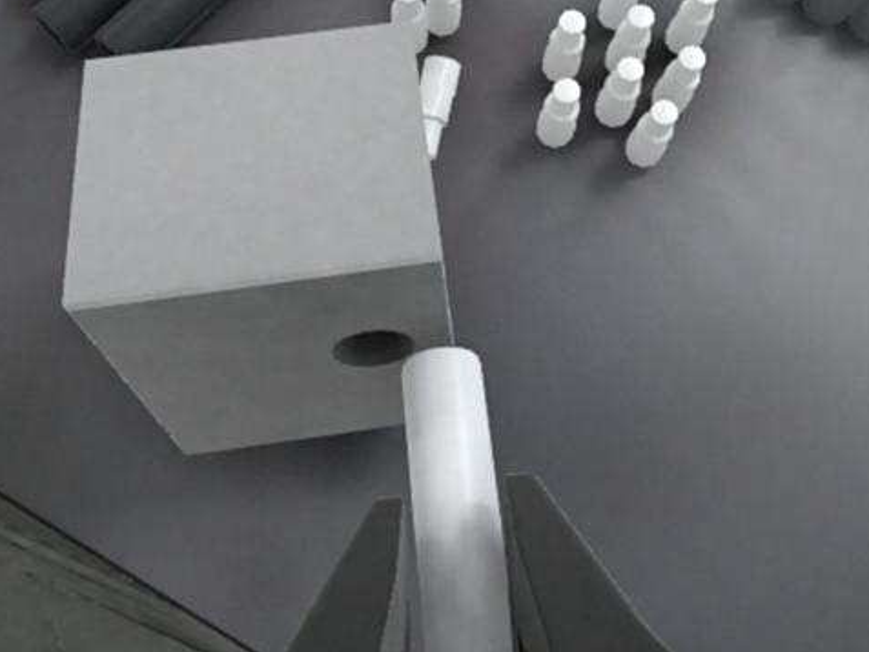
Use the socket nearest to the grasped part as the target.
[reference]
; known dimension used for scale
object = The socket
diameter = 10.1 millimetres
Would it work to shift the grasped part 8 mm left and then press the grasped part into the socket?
Yes. It's already straight, so go ahead.
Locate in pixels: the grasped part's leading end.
(440, 363)
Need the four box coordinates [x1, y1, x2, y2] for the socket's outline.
[331, 330, 415, 366]
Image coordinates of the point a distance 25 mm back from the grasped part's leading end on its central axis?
(463, 577)
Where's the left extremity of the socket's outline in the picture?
(331, 354)
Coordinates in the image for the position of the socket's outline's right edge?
(415, 344)
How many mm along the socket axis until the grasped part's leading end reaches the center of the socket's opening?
3 mm
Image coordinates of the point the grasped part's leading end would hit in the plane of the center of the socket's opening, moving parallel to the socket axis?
(438, 342)
